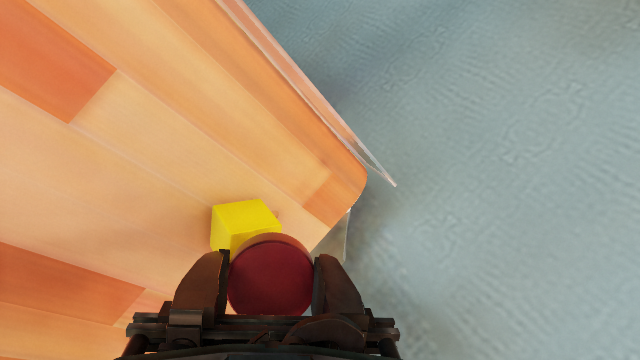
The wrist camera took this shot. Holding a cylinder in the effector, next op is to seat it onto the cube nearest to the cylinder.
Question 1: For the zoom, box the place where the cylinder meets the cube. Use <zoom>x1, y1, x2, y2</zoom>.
<zoom>180, 180, 360, 360</zoom>
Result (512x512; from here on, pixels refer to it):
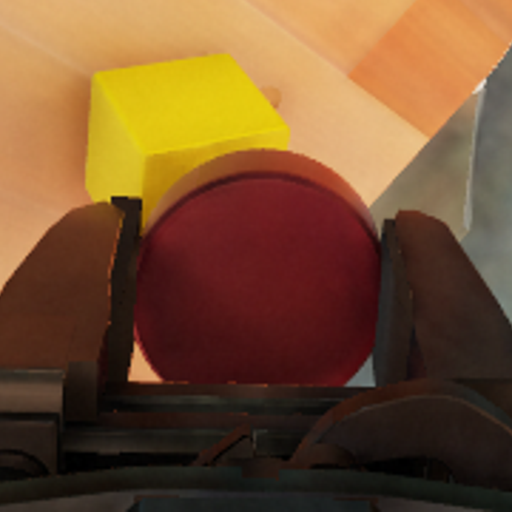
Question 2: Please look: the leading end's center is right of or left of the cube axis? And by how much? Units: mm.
right, 1 mm
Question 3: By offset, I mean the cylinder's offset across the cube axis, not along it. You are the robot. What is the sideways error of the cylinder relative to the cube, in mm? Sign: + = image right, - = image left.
+1 mm
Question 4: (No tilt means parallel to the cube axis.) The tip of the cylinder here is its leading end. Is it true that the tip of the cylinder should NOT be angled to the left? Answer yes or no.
no
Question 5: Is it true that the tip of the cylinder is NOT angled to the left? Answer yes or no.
yes
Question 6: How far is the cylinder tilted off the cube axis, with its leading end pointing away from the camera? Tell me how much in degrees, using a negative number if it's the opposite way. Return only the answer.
33
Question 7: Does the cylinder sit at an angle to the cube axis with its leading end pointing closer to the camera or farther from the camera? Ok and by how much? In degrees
farther, 33°
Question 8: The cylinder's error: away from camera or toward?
Toward the camera.
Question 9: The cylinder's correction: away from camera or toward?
Away from the camera.
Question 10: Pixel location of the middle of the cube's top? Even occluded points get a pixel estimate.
(213, 204)
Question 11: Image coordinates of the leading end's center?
(260, 262)
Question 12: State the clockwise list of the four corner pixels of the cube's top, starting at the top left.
(145, 156), (293, 128), (273, 245), (133, 280)
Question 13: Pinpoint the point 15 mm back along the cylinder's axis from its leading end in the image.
(260, 296)
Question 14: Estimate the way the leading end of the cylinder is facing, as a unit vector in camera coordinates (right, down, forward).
[-0.12, -0.13, 0.98]
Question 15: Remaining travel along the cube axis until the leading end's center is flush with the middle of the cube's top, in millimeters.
20 mm
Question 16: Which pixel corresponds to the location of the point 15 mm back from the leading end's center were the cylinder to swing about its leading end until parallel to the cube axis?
(299, 320)
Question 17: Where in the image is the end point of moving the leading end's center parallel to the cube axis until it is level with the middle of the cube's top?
(214, 193)
